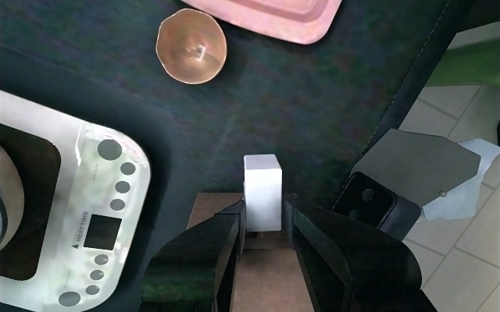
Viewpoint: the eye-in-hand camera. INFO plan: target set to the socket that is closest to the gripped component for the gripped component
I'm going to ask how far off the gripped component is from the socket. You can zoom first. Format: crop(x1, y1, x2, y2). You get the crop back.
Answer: crop(190, 130, 330, 270)
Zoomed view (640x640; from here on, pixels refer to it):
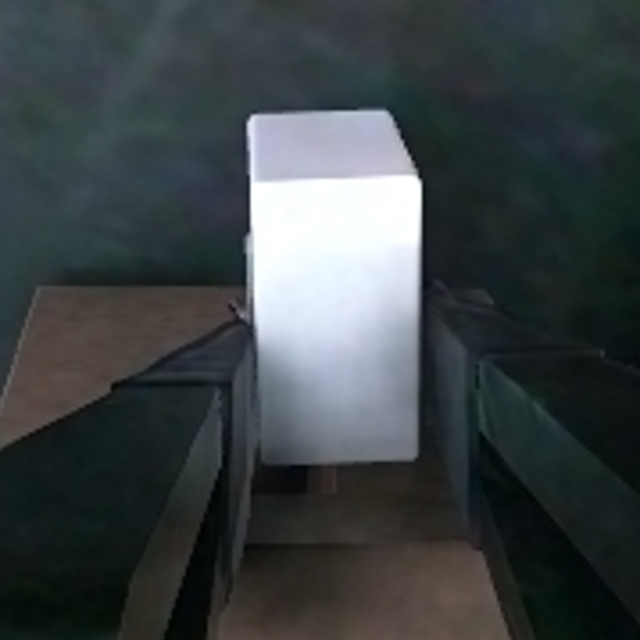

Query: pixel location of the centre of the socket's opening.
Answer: [249, 433]

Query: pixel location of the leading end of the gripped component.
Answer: [331, 404]

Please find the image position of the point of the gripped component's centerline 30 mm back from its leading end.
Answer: [327, 192]

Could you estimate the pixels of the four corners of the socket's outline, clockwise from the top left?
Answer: [170, 382], [317, 382], [344, 494], [167, 495]

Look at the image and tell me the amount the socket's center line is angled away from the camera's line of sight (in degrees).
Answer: 61°

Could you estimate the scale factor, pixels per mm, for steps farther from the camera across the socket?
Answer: 3.7

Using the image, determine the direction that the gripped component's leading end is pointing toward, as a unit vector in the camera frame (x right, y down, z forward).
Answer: [0.03, 0.96, 0.28]

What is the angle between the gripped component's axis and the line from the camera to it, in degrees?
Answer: 60°

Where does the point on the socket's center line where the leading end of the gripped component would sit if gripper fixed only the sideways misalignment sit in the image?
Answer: [251, 398]

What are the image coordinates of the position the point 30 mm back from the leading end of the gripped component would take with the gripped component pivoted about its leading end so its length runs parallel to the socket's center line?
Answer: [342, 188]

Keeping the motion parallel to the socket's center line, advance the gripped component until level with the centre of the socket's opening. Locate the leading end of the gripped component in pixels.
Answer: [329, 440]

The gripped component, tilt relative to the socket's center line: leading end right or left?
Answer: Right

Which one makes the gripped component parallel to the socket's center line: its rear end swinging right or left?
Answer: Right

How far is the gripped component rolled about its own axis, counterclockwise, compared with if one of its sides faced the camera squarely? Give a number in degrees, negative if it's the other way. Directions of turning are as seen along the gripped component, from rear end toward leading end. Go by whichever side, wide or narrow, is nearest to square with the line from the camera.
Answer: 4

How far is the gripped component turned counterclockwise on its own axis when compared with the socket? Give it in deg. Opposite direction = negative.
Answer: -2
